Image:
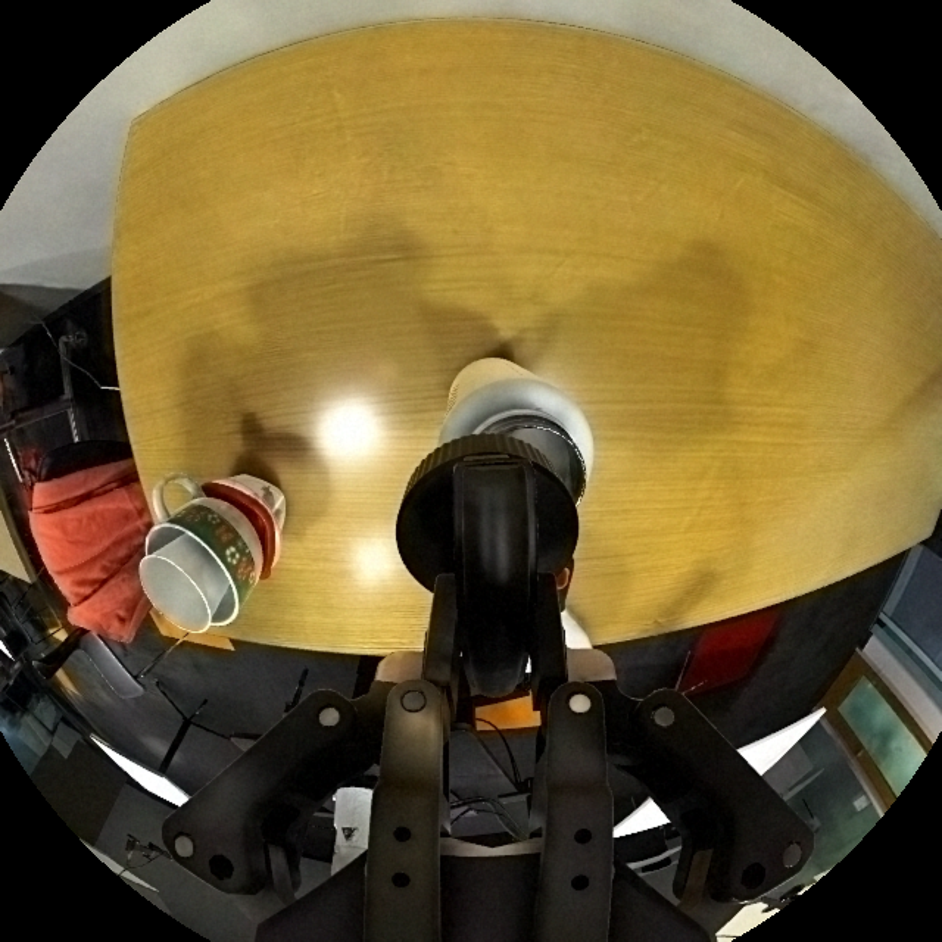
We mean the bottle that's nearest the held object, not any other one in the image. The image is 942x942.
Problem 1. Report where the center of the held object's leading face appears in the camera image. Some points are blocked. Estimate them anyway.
(485, 510)
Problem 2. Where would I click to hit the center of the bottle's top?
(527, 485)
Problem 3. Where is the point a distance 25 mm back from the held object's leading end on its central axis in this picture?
(489, 545)
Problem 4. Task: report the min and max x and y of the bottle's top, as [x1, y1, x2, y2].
[465, 424, 587, 537]
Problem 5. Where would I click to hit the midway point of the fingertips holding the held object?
(497, 594)
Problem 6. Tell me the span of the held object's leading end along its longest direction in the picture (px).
162
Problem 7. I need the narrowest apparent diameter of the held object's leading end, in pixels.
140
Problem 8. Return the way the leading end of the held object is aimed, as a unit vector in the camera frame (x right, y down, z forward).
[-0.02, -0.40, 0.91]
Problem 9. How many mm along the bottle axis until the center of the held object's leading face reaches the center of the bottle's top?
20.7 mm
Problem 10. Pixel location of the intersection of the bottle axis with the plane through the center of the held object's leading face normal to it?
(535, 504)
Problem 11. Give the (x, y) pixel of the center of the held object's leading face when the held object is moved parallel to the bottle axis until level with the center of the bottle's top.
(482, 490)
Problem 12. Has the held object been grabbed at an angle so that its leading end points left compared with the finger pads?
yes
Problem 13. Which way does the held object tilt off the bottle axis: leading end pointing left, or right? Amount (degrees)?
1 degree right
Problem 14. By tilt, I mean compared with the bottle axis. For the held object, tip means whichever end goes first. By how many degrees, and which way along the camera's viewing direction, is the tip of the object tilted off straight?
3° toward the camera
